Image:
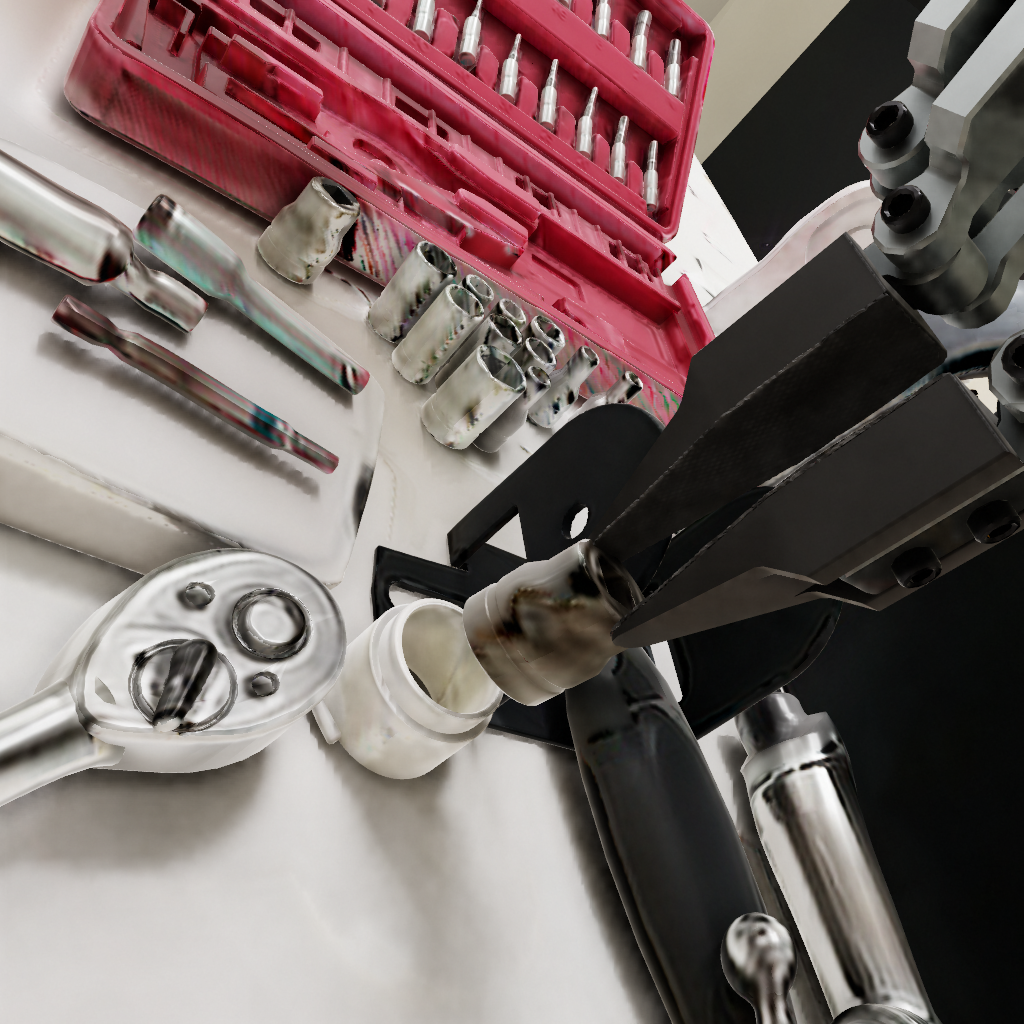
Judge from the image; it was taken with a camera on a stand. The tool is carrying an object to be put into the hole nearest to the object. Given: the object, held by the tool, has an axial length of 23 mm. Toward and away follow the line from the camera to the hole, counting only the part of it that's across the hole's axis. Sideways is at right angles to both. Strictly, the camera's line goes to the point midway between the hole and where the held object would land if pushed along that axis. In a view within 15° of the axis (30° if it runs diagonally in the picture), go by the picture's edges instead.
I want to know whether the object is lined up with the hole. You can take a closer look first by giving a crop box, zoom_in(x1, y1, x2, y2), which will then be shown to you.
zoom_in(330, 510, 710, 890)
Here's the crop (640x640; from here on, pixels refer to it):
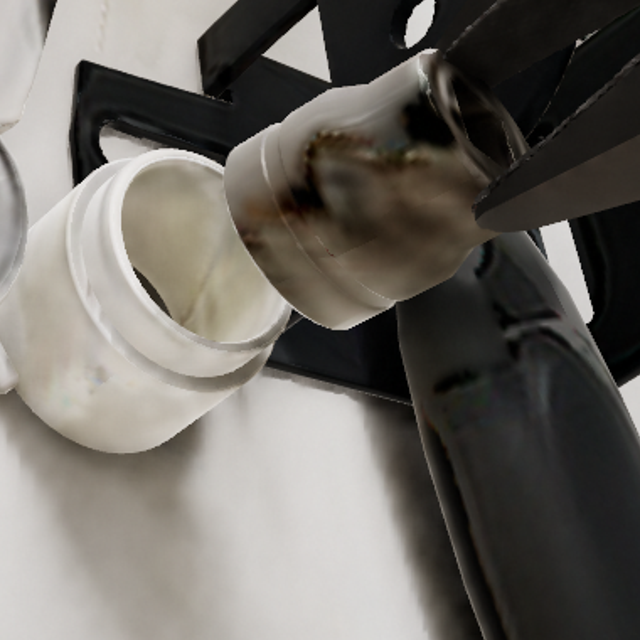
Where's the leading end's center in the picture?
(291, 238)
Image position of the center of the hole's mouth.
(206, 248)
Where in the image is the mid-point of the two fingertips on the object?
(453, 160)
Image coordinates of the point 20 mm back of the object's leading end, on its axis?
(454, 139)
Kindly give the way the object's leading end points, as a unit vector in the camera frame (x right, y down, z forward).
[-0.75, 0.52, 0.41]
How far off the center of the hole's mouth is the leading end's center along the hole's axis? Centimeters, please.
1.1 cm
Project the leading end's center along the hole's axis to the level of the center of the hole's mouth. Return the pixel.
(226, 292)
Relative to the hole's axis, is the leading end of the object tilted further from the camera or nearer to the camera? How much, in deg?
Nearer, 9°
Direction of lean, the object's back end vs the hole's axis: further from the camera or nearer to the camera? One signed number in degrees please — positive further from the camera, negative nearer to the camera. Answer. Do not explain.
+9
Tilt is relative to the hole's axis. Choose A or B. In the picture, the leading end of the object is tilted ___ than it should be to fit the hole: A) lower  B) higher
B
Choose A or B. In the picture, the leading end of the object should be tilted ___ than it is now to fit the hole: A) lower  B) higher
A
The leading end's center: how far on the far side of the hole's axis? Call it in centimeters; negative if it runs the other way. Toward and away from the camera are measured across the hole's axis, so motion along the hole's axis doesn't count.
-0.2
